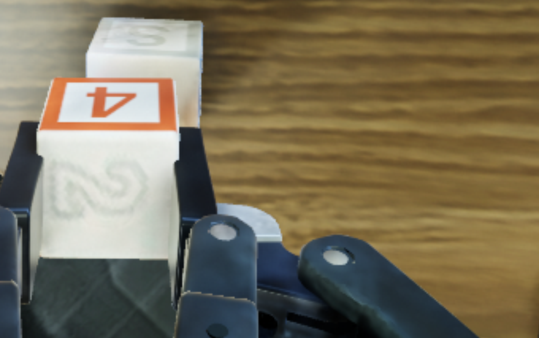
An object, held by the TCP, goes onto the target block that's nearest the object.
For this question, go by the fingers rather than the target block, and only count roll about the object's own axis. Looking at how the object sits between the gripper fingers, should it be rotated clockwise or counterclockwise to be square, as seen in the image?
Clockwise
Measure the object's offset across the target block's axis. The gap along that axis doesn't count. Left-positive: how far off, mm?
6 mm
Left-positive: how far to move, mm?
-6 mm
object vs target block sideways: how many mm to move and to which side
6 mm, right
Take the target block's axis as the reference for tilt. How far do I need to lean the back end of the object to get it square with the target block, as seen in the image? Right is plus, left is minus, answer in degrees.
-5.1°
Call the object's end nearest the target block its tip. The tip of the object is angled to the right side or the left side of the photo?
It is angled to the left side.
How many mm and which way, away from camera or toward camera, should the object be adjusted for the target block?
5 mm toward the camera.
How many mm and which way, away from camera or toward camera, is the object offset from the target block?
5 mm away from the camera.
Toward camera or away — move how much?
5 mm toward the camera.
